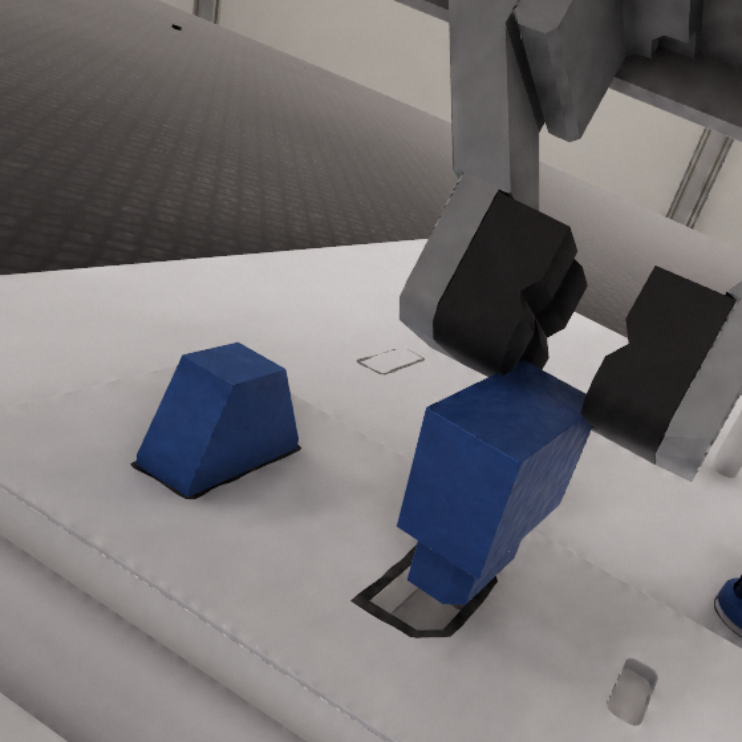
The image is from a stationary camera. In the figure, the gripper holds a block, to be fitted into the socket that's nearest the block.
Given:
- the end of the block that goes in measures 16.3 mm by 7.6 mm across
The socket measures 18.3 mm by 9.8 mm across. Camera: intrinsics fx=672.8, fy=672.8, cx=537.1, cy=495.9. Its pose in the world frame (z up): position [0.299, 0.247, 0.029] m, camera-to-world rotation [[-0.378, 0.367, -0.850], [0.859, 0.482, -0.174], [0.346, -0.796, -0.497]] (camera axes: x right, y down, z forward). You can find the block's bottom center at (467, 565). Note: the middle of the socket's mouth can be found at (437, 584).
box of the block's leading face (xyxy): [410, 524, 513, 605]
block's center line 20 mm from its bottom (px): (510, 439)
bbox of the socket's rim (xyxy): [371, 538, 488, 629]
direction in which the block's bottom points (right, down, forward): [-0.30, 0.77, 0.56]

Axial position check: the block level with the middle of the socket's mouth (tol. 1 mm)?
no
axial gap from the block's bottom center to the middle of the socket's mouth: 4.9 mm
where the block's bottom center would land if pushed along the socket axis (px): (456, 592)

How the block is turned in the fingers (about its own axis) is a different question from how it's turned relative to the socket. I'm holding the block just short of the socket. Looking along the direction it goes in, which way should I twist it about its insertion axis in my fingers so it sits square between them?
Counterclockwise

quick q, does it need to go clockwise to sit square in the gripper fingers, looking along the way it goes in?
no

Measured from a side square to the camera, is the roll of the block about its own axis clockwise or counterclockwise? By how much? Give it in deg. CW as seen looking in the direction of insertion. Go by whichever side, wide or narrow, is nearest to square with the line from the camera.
clockwise, 21.1°

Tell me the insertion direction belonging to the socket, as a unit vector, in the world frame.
[0.00, 0.00, -1.00]

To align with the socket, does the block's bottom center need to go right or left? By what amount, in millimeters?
left, 2.8 mm

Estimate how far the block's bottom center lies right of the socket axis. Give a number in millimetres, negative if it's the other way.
2.8

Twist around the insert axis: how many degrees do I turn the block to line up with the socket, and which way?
4.0°, counterclockwise

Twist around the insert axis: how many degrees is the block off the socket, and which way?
4.0°, clockwise

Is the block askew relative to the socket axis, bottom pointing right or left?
right

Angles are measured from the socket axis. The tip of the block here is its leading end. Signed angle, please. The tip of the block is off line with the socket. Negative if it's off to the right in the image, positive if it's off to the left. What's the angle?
-2.1°

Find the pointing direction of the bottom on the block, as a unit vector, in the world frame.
[-0.08, 0.01, -1.00]

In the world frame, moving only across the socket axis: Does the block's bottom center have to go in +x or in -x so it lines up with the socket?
+x

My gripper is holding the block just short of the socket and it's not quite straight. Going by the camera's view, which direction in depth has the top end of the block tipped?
Toward the camera

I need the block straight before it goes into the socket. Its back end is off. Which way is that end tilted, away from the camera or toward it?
Toward the camera.
